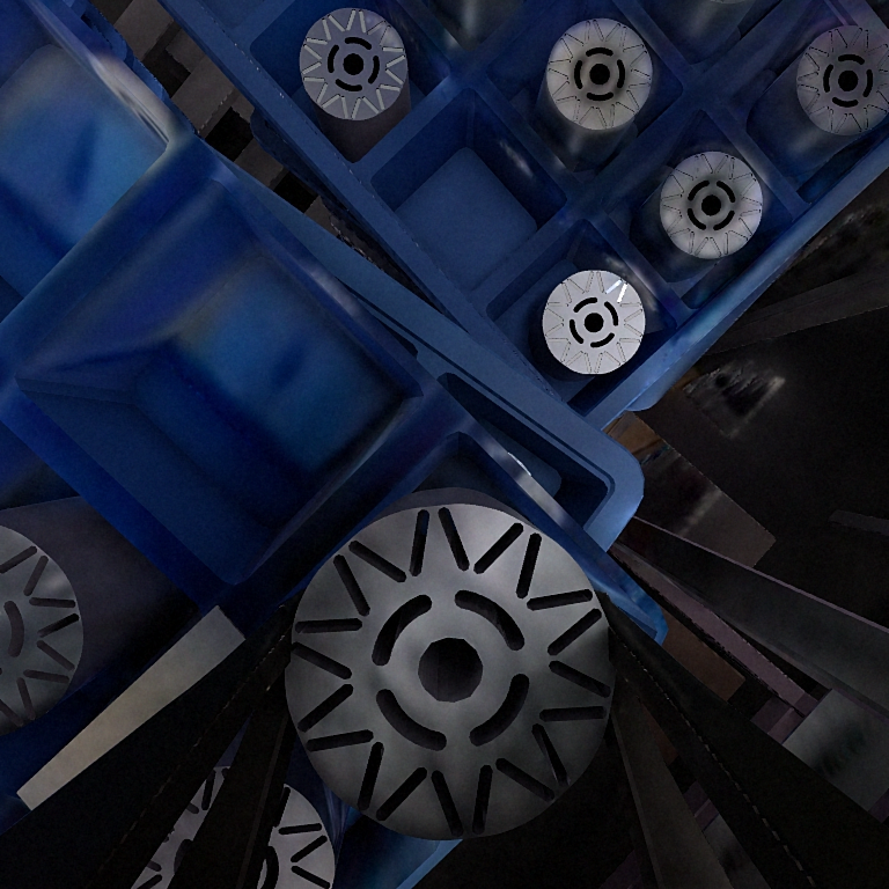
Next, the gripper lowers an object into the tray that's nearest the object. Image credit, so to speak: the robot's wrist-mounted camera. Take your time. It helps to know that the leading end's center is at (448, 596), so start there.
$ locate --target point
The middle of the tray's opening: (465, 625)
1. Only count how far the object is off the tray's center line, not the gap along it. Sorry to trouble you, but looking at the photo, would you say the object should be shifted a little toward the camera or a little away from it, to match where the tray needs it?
away
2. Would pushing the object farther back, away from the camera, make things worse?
No
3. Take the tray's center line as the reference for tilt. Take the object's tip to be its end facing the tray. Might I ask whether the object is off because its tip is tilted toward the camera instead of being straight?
No
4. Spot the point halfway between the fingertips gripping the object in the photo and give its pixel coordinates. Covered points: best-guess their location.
(449, 605)
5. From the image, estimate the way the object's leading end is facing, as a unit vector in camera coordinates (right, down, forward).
[0.00, 0.03, 1.00]
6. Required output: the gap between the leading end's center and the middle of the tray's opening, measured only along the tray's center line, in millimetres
7.0 mm
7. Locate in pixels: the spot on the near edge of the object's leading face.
(437, 487)
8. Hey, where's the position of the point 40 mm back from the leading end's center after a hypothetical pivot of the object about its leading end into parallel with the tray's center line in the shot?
(452, 681)
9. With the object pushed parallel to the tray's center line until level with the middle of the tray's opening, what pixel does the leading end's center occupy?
(447, 586)
